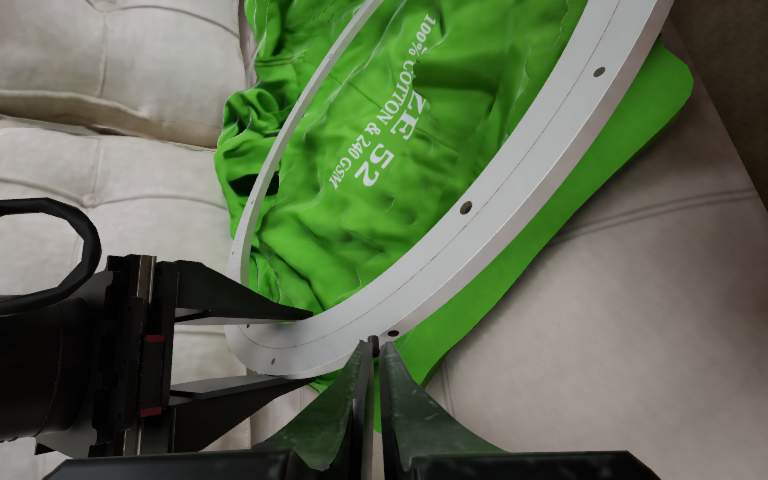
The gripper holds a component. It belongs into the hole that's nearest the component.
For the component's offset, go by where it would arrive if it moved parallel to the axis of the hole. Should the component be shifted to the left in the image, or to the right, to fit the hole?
It should be shifted to the right.
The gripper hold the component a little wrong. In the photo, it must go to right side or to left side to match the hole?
Right side
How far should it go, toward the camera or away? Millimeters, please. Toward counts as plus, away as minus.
-3 mm
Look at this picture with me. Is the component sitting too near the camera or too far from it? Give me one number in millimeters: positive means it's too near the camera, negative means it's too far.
+3 mm
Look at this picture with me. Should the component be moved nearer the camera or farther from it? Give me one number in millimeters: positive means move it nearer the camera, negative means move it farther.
-3 mm
